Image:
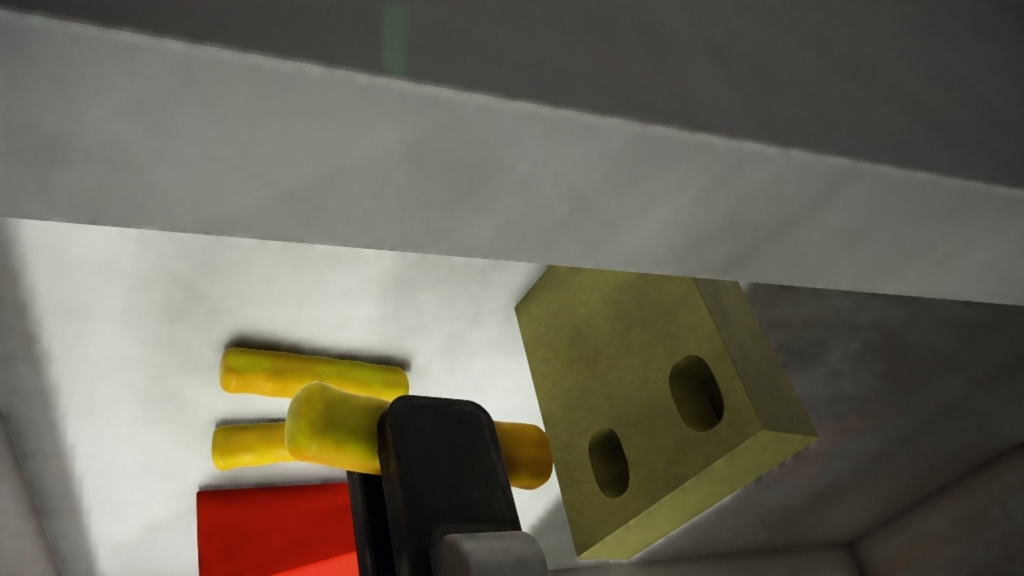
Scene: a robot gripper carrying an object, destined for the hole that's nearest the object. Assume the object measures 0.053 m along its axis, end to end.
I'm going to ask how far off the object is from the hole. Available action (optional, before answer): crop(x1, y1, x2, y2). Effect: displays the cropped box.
crop(200, 96, 680, 576)
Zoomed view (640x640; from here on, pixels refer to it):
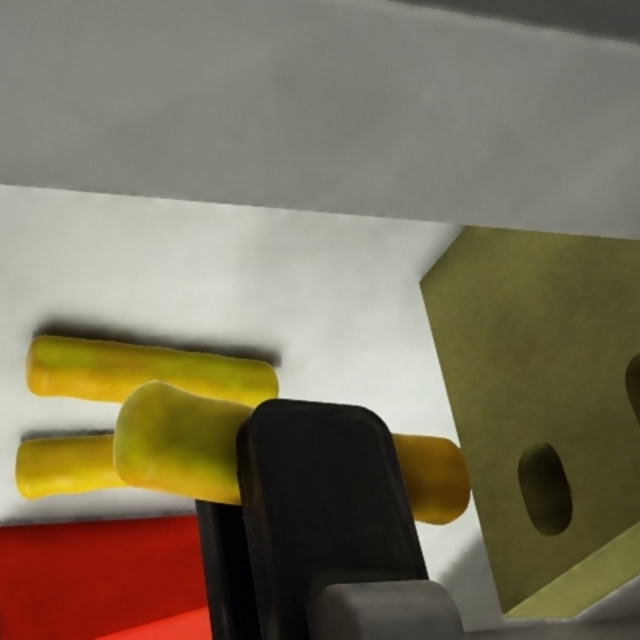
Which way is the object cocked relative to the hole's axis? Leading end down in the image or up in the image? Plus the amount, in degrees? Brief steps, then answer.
Leading end at (457, 481)
50 mm back along its center line: (149, 430)
If it were straight, that would be at (142, 453)
The difference has a component of 23.2 px up in the image
At about 7.91 px/mm, that's 23.2 / 7.91 = 2.9 mm
Its back end leans asin(2.9 / 50) = 3° that way, so its leading end points down in the image
Final answer: down, 3°
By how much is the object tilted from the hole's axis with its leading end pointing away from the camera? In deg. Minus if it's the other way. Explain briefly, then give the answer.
If it were straight, the object would be seen about 55° from end-on
It's seen about 54° from end-on
Its back end leans 55 - 54 = 1° towards the camera, so its leading end points away from the camera
Final answer: 1
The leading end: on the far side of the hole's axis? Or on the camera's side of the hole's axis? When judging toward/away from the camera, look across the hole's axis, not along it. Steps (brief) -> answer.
Leading end at (457, 481), hole at (544, 488)
Gap along the axis ≈ 19.9 mm
Pushed straight in, it lands at (554, 490)
Its miss has a component of 10.4 px towards the camera
Scale that way ≈ 3.88 px/mm
Offset = 10.4 / 3.88 = 2.7 mm
Final answer: camera's side
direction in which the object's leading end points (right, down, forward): [0.82, 0.25, 0.51]
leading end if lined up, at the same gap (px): (448, 479)
